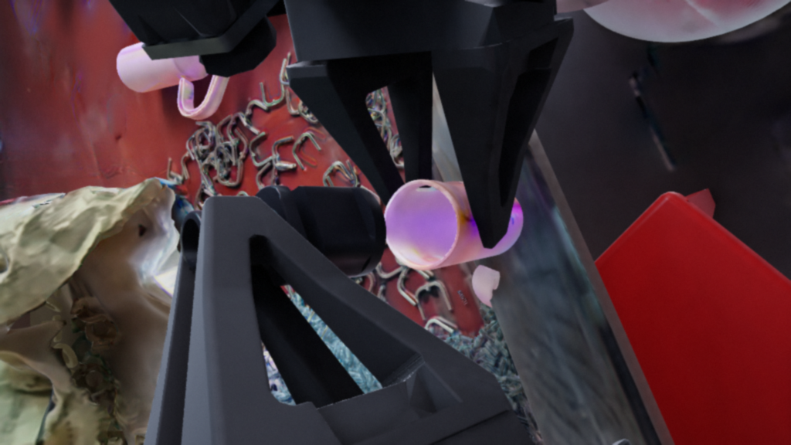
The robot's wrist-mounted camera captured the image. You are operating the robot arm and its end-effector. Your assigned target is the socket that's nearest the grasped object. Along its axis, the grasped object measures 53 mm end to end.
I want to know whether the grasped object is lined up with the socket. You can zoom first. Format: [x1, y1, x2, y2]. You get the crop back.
[140, 0, 510, 370]
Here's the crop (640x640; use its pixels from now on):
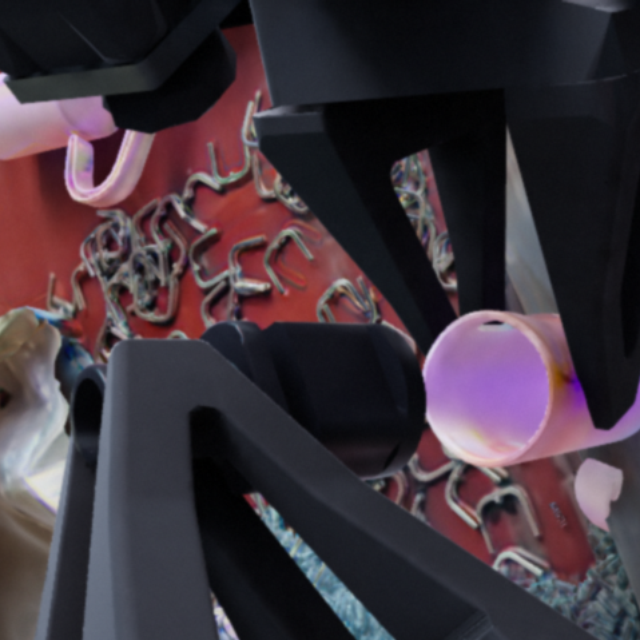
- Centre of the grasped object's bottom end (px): (378, 400)
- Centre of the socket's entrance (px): (484, 389)
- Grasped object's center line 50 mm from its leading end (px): (107, 414)
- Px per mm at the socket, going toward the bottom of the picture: 5.0
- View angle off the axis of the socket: 31°
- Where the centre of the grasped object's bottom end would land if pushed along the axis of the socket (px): (460, 393)
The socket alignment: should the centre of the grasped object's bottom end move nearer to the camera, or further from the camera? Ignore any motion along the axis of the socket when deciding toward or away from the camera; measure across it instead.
Nearer
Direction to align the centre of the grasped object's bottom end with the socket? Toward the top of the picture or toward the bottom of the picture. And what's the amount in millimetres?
0 mm
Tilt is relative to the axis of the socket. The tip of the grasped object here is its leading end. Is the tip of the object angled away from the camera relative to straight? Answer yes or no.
no
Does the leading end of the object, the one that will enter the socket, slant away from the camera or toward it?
toward
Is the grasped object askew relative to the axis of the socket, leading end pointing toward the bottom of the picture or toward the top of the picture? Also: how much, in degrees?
Down, 1°
